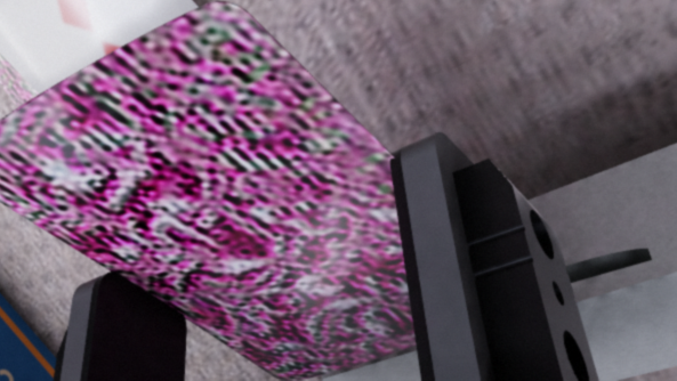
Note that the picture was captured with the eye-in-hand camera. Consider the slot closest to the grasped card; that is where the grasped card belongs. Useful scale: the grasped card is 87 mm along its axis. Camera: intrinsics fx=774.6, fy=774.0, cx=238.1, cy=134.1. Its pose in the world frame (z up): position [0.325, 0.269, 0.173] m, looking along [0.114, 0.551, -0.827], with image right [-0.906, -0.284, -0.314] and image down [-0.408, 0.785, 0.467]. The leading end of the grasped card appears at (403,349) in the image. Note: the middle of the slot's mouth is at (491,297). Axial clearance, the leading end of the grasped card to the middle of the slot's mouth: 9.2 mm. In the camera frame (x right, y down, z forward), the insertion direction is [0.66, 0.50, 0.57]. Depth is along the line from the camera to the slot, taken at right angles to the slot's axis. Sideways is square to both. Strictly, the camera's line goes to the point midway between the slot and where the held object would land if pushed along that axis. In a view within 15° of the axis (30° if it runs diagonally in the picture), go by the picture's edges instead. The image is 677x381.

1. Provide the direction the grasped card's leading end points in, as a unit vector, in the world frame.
[-0.72, 0.56, -0.41]
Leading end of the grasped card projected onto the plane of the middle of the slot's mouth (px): (428,364)
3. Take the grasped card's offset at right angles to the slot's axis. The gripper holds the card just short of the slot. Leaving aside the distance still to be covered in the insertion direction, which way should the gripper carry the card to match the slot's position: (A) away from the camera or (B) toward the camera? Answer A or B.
B
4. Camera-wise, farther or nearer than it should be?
Farther
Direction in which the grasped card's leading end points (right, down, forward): [0.62, 0.54, 0.56]
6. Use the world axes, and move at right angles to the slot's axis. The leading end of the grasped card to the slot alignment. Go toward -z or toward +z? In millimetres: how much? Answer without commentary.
-z, 9 mm
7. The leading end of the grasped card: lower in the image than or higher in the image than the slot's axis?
Lower
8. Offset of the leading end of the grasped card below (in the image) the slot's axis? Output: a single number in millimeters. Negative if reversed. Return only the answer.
18
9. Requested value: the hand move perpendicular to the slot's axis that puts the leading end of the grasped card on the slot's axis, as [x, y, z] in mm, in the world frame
[-5.3, -15.0, -8.8]
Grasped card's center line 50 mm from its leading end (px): (239,224)
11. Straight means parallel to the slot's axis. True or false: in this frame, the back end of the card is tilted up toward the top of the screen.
True
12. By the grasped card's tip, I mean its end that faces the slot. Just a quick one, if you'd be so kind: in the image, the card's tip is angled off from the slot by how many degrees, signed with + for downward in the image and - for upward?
+3°
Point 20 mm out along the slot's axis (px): (438,255)
